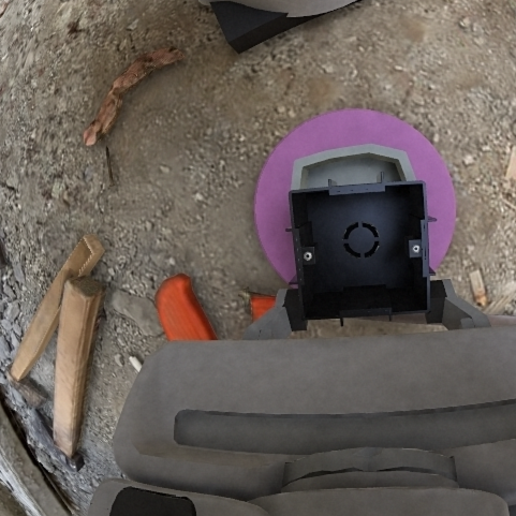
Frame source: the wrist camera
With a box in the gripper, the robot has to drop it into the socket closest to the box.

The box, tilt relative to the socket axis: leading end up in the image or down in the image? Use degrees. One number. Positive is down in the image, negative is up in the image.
0
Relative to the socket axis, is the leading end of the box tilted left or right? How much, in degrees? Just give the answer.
left, 1°
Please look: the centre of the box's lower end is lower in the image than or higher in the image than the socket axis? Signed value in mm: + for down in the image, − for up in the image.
16.6
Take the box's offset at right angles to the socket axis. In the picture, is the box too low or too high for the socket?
It's too low in the picture.
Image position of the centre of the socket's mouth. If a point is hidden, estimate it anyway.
(354,210)
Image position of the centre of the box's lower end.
(361,239)
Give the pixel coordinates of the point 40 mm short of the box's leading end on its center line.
(361,250)
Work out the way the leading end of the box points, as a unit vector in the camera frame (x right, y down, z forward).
[0.07, -0.24, 0.97]
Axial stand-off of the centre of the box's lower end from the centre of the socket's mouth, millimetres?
Unclear from nearly end-on: probably 7 to 32 mm. A look from the side would settle it.
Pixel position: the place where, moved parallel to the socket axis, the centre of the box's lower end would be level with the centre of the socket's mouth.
(361,234)
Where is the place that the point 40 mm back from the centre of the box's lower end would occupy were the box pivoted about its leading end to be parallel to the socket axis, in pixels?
(360,250)
